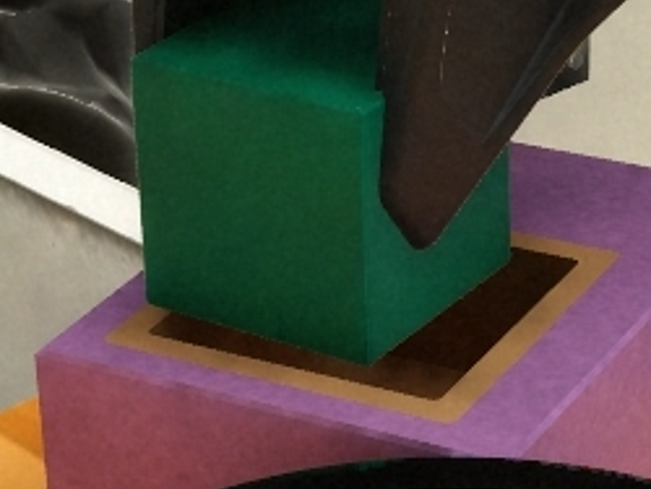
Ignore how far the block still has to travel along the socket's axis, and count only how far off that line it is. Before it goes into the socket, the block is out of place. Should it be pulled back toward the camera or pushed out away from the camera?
Pulled back
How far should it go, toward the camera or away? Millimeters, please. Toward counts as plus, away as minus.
+2.3 mm
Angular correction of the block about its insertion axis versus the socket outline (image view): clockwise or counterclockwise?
counterclockwise
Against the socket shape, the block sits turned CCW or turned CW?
CW
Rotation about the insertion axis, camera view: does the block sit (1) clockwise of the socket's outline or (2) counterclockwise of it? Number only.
1
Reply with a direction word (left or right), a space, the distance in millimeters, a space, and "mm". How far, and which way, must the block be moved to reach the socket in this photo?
right 3.9 mm
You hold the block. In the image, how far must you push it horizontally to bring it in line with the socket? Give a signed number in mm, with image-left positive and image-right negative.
-3.9 mm
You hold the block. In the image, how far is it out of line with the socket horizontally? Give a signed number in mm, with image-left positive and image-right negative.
+3.9 mm
